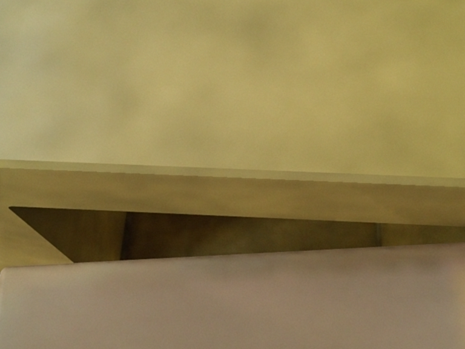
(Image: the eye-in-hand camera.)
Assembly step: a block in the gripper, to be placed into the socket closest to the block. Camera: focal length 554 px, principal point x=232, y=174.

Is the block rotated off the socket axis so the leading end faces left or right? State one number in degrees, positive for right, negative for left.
-6
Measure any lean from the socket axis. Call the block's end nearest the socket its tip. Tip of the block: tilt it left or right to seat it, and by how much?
Right by 6°
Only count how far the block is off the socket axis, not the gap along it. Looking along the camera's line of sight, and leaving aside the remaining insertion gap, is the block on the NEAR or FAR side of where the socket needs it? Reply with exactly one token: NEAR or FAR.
NEAR
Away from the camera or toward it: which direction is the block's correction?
Away from the camera.
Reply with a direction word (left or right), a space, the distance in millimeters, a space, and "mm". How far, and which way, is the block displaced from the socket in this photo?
left 1.0 mm
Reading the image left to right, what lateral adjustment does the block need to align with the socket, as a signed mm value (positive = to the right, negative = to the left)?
+1.0 mm
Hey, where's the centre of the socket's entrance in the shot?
x=247, y=273
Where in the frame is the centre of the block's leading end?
x=240, y=298
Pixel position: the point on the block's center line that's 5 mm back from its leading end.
x=242, y=328
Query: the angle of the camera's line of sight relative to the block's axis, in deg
79°
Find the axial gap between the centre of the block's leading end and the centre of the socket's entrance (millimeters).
4.7 mm
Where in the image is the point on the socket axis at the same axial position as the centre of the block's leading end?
x=246, y=300
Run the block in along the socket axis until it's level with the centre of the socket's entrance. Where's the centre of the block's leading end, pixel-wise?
x=241, y=271
